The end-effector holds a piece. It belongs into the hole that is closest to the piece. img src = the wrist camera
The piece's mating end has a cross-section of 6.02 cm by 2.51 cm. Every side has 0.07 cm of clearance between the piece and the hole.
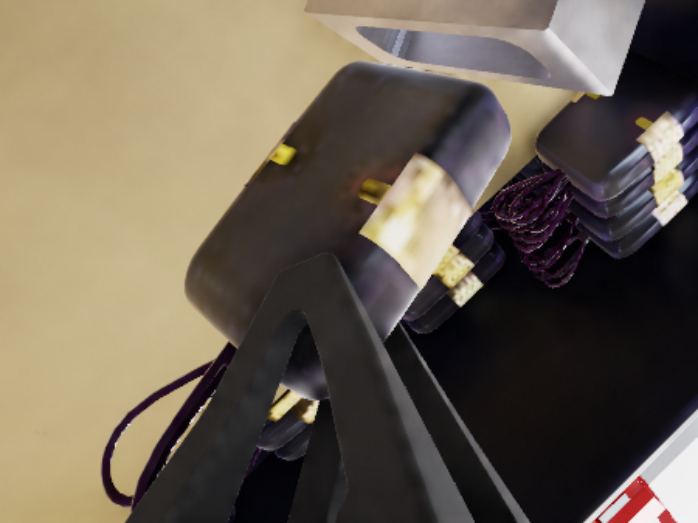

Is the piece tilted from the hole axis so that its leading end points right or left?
right

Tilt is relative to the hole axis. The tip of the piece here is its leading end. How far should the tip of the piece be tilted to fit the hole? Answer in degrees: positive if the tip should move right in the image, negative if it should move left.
-13.9°

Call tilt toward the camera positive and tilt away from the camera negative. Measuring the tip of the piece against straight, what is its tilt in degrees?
-13.6°

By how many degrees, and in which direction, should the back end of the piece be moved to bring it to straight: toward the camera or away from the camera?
13.6°, away from the camera

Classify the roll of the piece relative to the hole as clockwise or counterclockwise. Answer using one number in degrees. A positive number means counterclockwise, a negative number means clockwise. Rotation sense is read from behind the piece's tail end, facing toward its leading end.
0.8

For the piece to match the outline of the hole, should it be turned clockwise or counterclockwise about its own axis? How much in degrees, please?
clockwise, 0.8°
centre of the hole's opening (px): (446, 51)
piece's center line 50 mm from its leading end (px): (330, 227)
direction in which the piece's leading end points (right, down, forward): [0.56, -0.77, 0.30]
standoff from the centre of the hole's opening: 10.8 mm
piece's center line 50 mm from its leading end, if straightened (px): (370, 250)
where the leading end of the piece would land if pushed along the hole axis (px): (444, 50)
